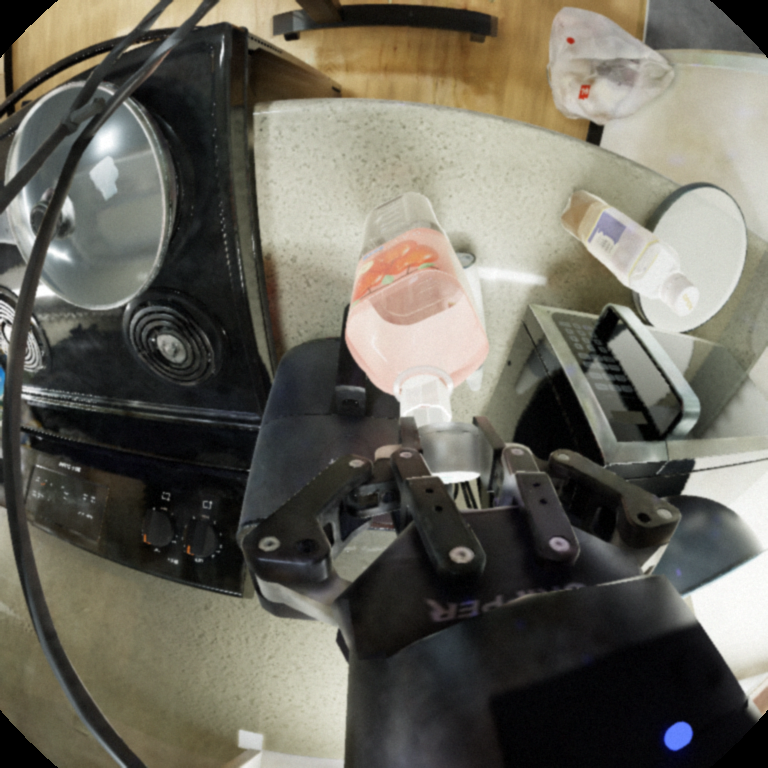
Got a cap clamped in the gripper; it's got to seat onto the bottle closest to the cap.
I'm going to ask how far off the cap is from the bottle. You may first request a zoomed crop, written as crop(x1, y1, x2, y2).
crop(350, 350, 480, 480)
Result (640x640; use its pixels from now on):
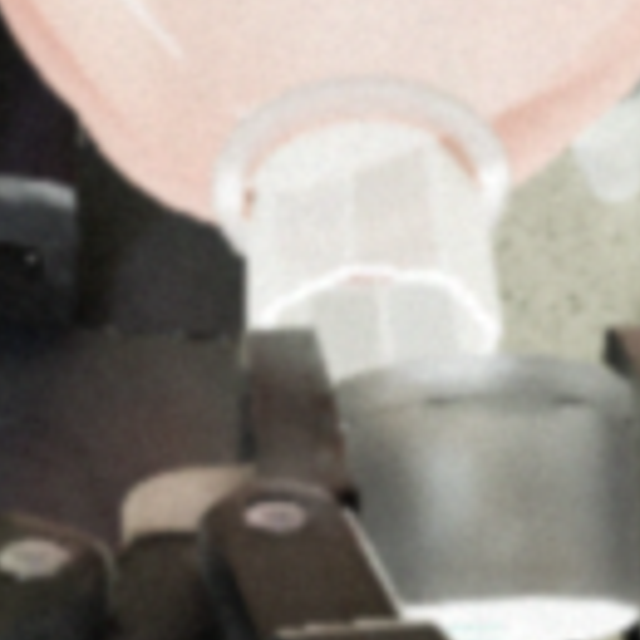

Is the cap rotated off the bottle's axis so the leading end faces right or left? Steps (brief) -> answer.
Leading end at (471,401)
20 mm back along its center line: (483,602)
If it were straight, that would be at (492,574)
The difference has a component of 9.7 px left
At about 10.81 px/mm, that's 9.7 / 10.81 = 0.9 mm
Its rear end leans asin(0.9 / 20) = 3° that way, so its leading end points right
Answer: right

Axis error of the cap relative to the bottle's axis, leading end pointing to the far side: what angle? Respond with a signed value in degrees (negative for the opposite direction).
-20

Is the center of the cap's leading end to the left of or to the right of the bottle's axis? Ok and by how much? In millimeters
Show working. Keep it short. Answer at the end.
Leading end at (471,401), bottle at (373,349)
Gap along the axis ≈ 8.5 mm
Pushed straight on, it lands at (462,335)
Its miss has a component of 89.9 px right
Scale that way ≈ 9.88 px/mm
Offset = 89.9 / 9.88 = 9.1 mm
Answer: right, 9.1 mm
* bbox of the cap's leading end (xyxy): [311, 348, 629, 445]
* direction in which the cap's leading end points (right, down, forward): [0.00, -0.90, 0.43]
